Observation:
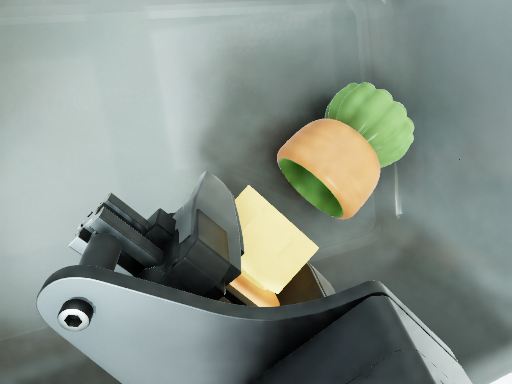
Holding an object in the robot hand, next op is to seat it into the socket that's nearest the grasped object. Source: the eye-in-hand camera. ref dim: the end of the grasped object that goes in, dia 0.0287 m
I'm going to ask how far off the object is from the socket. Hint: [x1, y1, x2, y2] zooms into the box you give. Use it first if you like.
[230, 50, 500, 320]
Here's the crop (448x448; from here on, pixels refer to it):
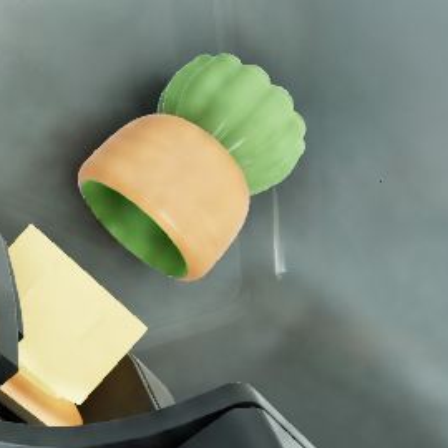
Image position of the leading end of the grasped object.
(89, 274)
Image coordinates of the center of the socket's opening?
(133, 229)
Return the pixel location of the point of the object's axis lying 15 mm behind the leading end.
(37, 333)
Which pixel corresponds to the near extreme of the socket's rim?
(148, 213)
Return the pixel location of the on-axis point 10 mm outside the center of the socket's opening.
(103, 262)
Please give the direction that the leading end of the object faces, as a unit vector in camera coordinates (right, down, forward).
[0.66, -0.75, 0.00]
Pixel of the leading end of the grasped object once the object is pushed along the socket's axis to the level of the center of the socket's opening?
(149, 208)
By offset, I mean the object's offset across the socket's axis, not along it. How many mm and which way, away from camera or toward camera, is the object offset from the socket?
18 mm toward the camera.
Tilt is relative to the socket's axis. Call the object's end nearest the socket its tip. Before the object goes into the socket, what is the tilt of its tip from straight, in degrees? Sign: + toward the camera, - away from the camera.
+11°
